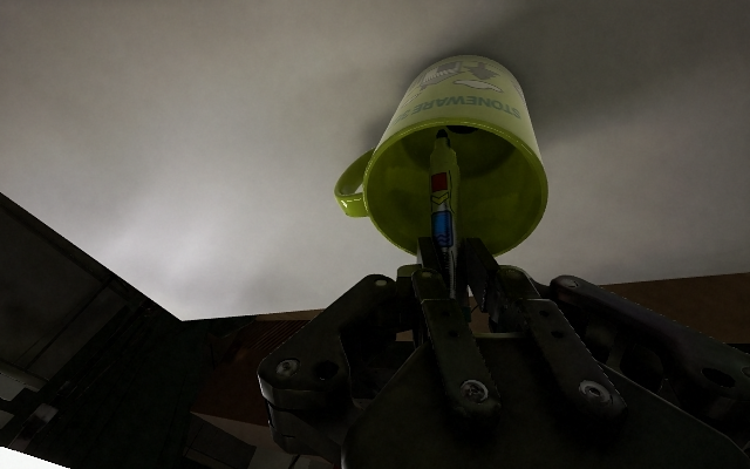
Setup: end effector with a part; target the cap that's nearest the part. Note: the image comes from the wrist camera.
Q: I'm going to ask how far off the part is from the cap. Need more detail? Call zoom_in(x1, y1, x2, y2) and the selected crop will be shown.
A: zoom_in(370, 90, 490, 210)
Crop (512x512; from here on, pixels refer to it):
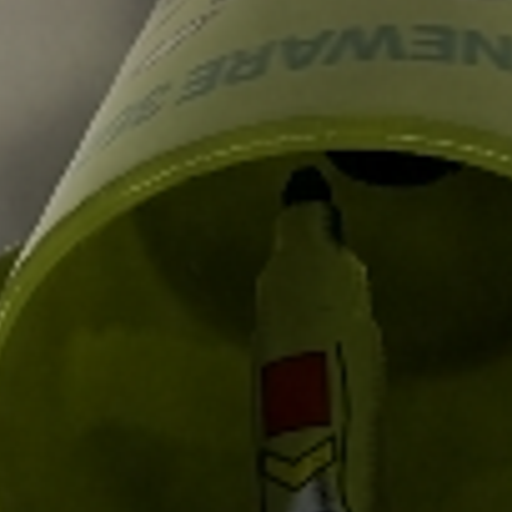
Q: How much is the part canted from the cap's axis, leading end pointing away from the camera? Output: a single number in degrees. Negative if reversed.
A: 2
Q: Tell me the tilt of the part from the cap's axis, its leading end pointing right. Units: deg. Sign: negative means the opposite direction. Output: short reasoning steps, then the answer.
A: Leading end at [305, 169]
30 mm back along its center line: [315, 374]
If it were straight, that would be at [253, 372]
The difference has a component of 61.1 px right
At about 7.65 px/mm, that's 61.1 / 7.65 = 8.0 mm
Its rear end leans asin(8.0 / 30) = 15° that way, so its leading end points left
So: -15
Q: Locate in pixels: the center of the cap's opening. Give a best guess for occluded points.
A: [388, 152]
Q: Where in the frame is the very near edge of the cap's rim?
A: [397, 121]
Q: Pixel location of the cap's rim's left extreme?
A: [332, 142]
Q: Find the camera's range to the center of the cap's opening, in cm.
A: 19.7 cm
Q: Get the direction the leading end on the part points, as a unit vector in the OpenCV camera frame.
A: [0.00, -0.98, 0.22]
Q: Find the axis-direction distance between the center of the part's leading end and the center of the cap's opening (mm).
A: 4.9
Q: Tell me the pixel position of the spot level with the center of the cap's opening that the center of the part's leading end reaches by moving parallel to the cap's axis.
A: [313, 137]
